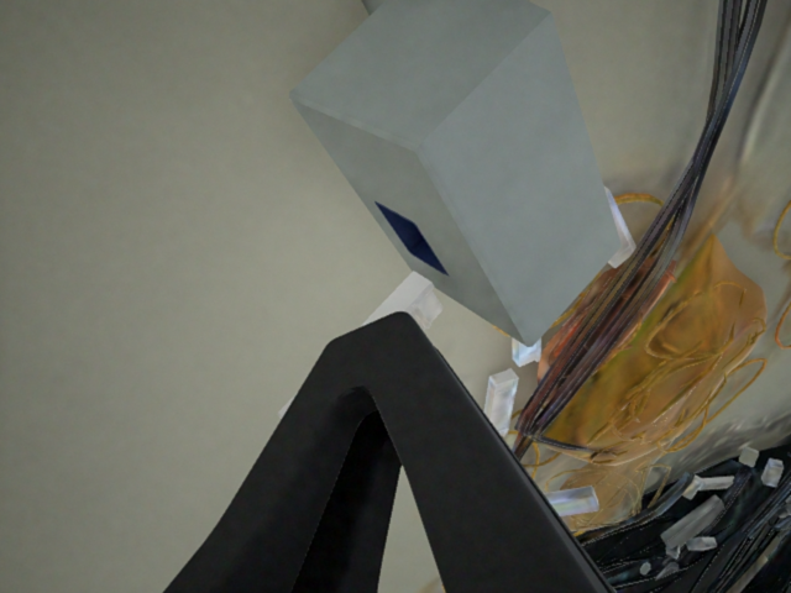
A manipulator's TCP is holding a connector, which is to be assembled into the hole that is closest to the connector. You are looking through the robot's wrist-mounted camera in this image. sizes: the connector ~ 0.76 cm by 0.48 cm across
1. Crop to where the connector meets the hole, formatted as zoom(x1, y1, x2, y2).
zoom(320, 150, 560, 390)
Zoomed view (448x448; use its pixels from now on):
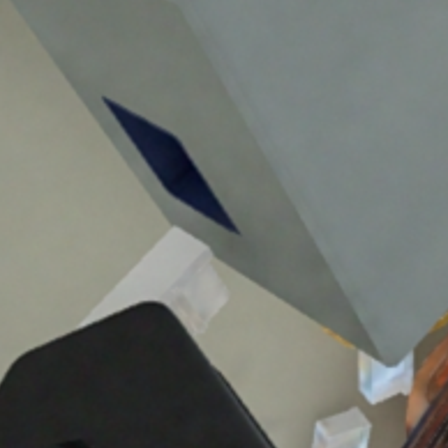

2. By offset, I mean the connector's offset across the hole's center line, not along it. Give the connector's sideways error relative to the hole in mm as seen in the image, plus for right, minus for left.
+7.6 mm

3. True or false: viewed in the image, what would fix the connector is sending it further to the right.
False

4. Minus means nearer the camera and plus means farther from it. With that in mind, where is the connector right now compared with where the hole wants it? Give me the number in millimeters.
+5.3 mm

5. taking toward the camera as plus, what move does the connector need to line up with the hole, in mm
+5.3 mm

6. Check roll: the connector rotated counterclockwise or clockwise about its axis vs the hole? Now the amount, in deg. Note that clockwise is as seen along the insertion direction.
0°
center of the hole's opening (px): (172,167)
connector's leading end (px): (207,259)
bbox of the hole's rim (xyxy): [104, 99, 238, 234]
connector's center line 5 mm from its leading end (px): (169,300)
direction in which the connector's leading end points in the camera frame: [0.68, -0.71, 0.17]
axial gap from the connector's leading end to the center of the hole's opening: 2.6 mm
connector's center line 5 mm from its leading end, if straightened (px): (169,301)
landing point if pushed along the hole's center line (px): (227,239)
